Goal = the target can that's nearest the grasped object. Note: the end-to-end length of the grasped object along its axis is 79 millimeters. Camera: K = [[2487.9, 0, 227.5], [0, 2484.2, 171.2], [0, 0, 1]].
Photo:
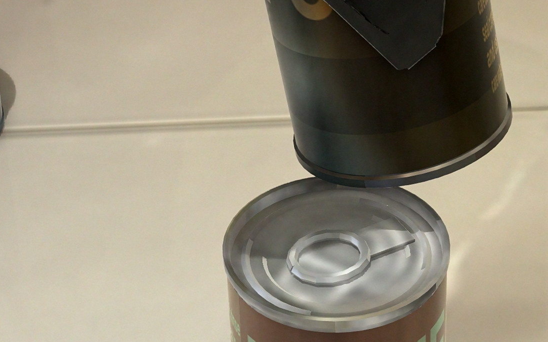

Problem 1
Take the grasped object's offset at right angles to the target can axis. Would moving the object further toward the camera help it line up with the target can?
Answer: Yes
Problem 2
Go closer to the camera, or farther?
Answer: Closer.
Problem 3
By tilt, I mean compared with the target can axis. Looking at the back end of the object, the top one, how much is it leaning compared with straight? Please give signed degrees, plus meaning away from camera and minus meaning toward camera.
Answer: +8°
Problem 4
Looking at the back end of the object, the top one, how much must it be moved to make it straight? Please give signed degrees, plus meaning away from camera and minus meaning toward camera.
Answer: -8°
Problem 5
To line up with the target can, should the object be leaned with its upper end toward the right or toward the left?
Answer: Its upper end should be leaned toward the right.
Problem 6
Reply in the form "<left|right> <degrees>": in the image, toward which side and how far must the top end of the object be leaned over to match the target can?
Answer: right 10
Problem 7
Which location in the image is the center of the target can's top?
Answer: (336, 244)
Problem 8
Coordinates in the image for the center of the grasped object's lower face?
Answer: (403, 130)
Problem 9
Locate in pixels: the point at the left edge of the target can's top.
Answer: (221, 245)
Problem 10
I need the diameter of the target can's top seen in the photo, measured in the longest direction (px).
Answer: 229 px
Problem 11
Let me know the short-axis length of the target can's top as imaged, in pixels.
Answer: 145 px
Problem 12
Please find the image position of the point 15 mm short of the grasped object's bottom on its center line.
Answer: (392, 77)
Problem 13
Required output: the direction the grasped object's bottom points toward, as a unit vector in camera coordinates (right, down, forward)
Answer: [0.21, 0.85, 0.49]
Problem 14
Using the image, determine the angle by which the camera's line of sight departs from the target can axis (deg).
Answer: 50°
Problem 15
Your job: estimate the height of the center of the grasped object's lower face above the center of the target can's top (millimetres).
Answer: 8.3 mm
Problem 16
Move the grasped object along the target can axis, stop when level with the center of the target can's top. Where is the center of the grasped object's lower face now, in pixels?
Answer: (403, 157)
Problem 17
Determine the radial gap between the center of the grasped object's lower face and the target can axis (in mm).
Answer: 36.8 mm
